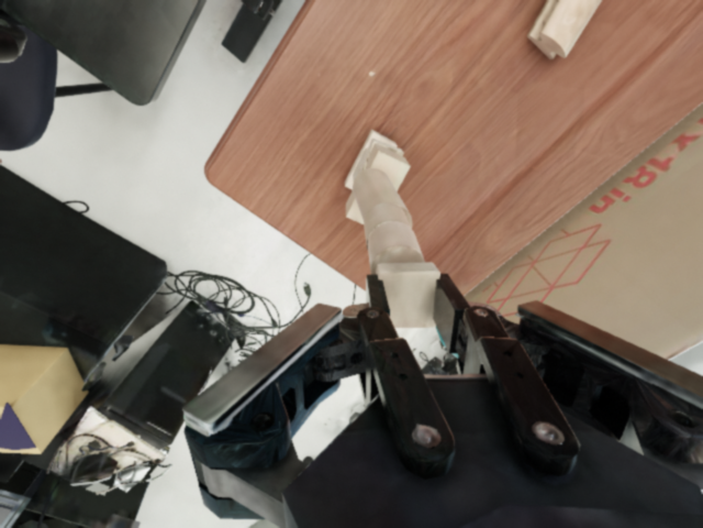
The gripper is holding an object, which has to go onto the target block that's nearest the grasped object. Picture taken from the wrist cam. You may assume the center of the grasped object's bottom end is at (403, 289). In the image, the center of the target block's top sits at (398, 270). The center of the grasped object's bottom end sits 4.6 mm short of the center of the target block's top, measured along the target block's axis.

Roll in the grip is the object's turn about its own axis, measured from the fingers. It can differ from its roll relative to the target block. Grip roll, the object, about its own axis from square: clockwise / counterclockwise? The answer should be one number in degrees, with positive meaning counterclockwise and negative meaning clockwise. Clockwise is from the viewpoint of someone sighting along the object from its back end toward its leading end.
0.6
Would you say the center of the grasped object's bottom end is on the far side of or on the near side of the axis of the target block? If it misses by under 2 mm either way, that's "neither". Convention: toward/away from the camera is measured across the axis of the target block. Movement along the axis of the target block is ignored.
far side
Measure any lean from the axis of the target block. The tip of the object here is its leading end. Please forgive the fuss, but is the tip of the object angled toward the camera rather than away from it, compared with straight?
No
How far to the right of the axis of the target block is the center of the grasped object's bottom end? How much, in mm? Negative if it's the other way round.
0.1
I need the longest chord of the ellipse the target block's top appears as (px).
56 px
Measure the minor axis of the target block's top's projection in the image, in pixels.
46 px
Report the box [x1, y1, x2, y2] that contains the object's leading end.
[375, 261, 433, 315]
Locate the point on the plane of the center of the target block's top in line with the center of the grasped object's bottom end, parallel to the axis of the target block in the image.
(402, 284)
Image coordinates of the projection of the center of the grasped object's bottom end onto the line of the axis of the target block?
(399, 274)
